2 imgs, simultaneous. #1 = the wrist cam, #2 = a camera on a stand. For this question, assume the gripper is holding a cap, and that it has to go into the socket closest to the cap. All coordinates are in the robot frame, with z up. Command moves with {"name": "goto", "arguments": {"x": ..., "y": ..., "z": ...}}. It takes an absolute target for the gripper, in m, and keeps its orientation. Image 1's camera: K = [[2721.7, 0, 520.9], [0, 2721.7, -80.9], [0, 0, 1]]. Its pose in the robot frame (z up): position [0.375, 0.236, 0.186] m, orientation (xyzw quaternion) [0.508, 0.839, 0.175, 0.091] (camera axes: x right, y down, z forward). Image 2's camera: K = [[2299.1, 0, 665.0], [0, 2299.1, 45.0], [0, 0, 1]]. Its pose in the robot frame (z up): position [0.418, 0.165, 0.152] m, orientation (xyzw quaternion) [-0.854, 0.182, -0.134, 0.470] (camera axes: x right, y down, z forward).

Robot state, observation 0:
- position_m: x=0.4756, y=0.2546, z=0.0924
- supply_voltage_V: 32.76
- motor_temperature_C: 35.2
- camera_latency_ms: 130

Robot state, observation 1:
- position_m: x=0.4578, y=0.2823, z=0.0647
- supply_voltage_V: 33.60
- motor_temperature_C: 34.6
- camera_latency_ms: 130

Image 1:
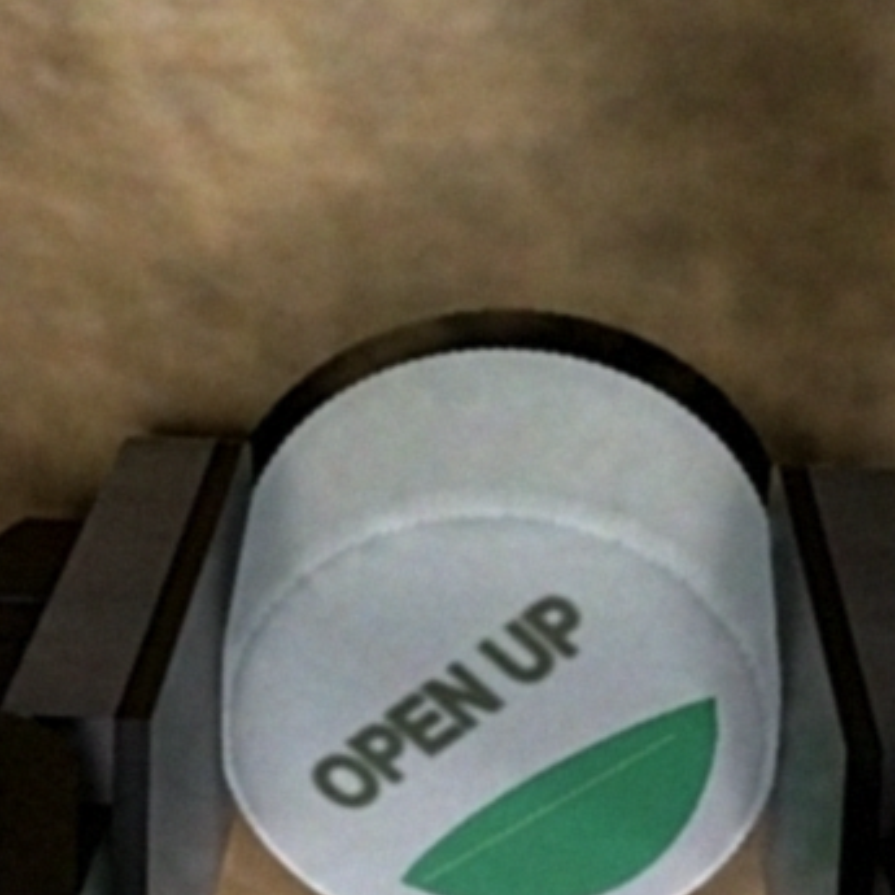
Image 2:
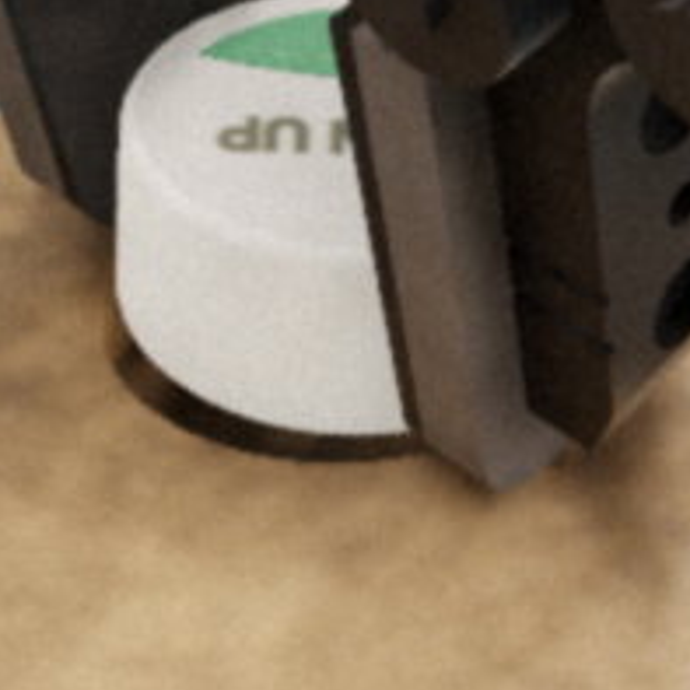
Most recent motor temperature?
34.6 C

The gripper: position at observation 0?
x=0.4756, y=0.2546, z=0.0924
